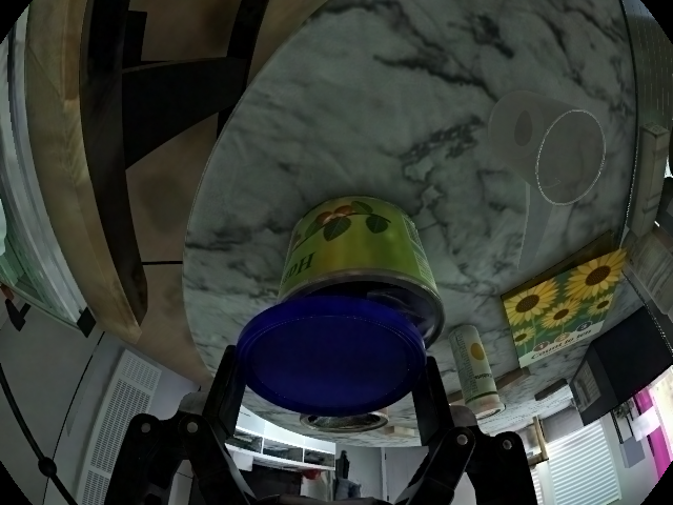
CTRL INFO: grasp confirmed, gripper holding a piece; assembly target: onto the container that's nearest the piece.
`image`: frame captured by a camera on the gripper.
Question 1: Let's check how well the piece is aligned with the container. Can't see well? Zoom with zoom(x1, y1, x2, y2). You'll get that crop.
zoom(240, 95, 650, 505)
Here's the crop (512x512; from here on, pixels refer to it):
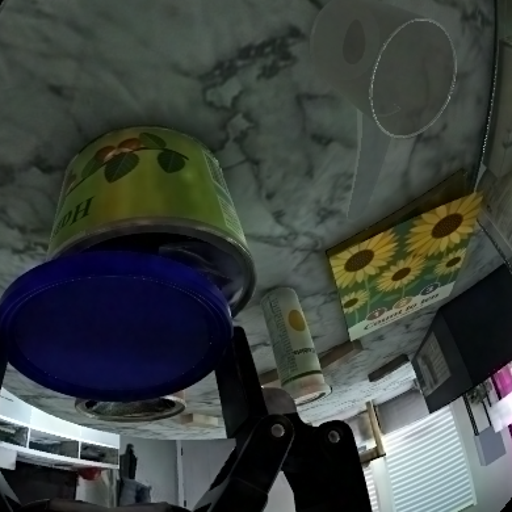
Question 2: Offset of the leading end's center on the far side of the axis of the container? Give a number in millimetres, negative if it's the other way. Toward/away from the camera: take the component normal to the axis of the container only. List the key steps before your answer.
Leading end at (112, 338), container at (149, 300)
Gap along the axis ≈ 13.8 mm
Pushed straight on, it lands at (113, 307)
Its miss has a component of 5.7 px away from the camera
Scale that way ≈ 1.37 px/mm
Offset = 5.7 / 1.37 = 4.2 mm
Final answer: 4.2
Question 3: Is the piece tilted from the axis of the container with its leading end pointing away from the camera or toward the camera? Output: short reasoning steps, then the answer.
Leading end at (112, 338)
10 mm back along its center line: (112, 360)
If it were straight, that would be at (112, 362)
The difference has a component of 1.5 px toward the camera
At about 1.08 px/mm, that's 1.5 / 1.08 = 1.4 mm
Its rear end leans asin(1.4 / 10) = 8° that way, so its leading end points away from the camera
Final answer: away
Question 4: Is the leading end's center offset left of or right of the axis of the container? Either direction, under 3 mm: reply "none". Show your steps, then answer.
Leading end at (112, 338), container at (149, 300)
Gap along the axis ≈ 13.8 mm
Pushed straight on, it lands at (113, 307)
Its miss has a component of 36.0 px left
Scale that way ≈ 2.6 px/mm
Offset = 36.0 / 2.6 = 13.8 mm
Final answer: left
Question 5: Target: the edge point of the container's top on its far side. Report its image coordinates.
(146, 347)
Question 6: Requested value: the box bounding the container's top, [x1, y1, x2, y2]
[39, 221, 257, 347]
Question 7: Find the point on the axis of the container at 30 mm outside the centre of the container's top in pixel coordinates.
(152, 373)
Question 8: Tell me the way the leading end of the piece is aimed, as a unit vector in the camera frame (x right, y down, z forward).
[0.01, -0.52, 0.85]
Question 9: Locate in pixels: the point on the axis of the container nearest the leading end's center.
(151, 332)
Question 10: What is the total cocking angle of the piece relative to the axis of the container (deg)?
8°
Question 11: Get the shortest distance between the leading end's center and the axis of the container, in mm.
14.5 mm
